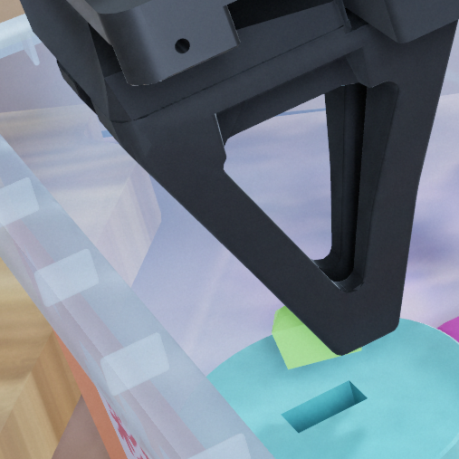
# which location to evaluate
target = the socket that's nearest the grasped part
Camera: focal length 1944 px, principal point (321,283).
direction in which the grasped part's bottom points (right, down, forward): [0.34, 0.80, 0.49]
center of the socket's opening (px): (324,406)
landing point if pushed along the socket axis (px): (339,399)
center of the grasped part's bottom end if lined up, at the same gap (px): (310,356)
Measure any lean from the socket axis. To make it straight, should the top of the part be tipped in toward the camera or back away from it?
It should be tipped 3 degrees in toward the camera.
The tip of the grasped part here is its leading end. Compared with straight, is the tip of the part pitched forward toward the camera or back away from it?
The tip is pitched forward toward the camera.
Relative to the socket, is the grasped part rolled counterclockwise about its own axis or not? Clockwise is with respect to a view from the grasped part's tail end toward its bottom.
no
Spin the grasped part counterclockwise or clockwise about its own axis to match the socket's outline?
counterclockwise
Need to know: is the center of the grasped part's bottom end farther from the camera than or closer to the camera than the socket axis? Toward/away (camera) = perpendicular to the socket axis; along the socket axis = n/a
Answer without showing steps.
farther
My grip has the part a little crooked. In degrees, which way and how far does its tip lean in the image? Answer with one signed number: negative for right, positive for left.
-7°
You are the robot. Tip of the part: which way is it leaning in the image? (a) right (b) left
a
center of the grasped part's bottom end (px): (326,349)
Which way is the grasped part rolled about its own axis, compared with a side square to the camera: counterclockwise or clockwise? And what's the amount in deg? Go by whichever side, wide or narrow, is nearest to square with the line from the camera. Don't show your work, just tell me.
17 deg clockwise
